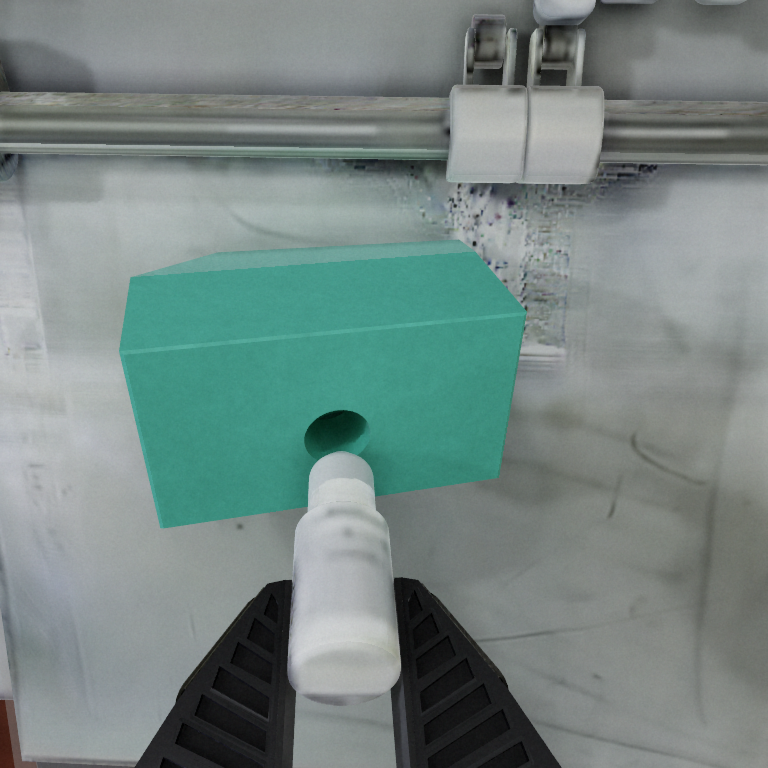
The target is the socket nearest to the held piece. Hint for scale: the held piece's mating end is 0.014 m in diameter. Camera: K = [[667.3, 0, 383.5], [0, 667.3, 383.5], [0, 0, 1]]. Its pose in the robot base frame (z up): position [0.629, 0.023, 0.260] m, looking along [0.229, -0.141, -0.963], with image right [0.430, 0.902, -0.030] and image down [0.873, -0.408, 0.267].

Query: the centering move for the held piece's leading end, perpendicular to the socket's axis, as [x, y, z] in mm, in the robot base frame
[-3.8, 1.8, 1.5]
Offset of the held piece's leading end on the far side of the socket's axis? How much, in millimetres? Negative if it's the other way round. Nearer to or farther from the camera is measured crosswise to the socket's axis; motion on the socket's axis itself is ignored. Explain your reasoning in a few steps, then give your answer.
Leading end at (341, 460), socket at (337, 437)
Gap along the axis ≈ 3.0 mm
Pushed straight in, it lands at (338, 452)
Its miss has a component of 14.8 px further from the camera
Scale that way ≈ 3.35 px/mm
Offset = 14.8 / 3.35 = 4.4 mm
=> 4.4
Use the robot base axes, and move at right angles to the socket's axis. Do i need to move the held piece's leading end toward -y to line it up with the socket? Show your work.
Move to the right ≈ 0.7 mm, along [0.19, 0.96, -0.19]
Move further from the camera ≈ -4.4 mm, along [0.89, -0.25, -0.37]
y: 0.7 × 0.96 + -4.4 × -0.25 = 1.8 mm
=> No
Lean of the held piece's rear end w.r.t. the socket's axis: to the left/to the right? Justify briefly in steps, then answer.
Leading end at (341, 460)
50 mm back along its center line: (344, 667)
If it were straight, that would be at (396, 657)
The difference has a component of 52.9 px to the left
At about 6.13 px/mm, that's 52.9 / 6.13 = 8.6 mm
Its rear end leans asin(8.6 / 50) = 10° that way, so its leading end points to the right
=> Left
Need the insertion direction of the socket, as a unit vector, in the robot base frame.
[-0.41, -0.10, -0.91]
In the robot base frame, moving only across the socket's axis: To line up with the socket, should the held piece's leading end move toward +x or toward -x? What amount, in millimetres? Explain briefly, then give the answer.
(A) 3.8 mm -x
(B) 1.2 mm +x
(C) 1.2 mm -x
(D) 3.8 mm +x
Move to the right ≈ 0.7 mm, along [0.19, 0.96, -0.19]
Move further from the camera ≈ -4.4 mm, along [0.89, -0.25, -0.37]
x: 0.7 × 0.19 + -4.4 × 0.89 = -3.8 mm
=> A
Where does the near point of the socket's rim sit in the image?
(330, 411)
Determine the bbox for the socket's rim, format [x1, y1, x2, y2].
[304, 410, 370, 462]
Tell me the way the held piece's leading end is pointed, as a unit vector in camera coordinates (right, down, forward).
[-0.06, -0.58, 0.81]
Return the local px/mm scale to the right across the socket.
4.5
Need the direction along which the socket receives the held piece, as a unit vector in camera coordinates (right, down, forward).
[-0.24, -0.56, 0.80]
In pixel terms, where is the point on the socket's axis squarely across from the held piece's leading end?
(340, 445)
